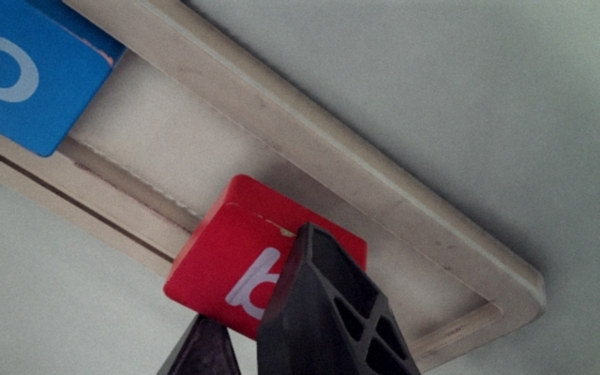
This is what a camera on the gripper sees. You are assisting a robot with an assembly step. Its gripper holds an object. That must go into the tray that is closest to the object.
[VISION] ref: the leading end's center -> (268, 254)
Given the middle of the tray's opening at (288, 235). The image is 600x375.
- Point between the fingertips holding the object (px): (257, 273)
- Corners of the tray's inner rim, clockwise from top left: (125, 46), (506, 313), (401, 365), (53, 149)
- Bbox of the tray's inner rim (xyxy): [53, 46, 506, 365]
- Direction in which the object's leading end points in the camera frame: [0.13, -0.59, 0.79]
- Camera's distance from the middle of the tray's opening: 14.6 cm
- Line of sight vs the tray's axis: 48°
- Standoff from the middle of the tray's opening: 4.4 mm
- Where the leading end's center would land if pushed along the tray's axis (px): (272, 239)

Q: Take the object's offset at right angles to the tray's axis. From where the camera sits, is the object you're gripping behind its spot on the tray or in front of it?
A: Behind

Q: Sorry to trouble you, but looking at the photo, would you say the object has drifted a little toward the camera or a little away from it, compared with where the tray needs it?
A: away

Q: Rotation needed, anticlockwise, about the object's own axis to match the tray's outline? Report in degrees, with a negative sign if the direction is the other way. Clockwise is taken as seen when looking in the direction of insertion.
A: -8

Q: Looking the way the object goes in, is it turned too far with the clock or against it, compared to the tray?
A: Against it

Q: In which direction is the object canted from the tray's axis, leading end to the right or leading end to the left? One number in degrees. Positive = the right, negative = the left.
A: -1

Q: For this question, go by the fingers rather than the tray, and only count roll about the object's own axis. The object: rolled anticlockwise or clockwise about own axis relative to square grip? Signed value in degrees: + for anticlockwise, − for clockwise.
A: 10

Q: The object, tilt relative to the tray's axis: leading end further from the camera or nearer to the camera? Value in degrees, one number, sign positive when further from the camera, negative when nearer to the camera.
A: 7

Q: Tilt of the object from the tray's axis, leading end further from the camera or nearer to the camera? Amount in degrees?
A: 7° further

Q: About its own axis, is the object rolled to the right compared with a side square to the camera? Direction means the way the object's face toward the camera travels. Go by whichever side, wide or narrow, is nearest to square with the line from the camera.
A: Yes
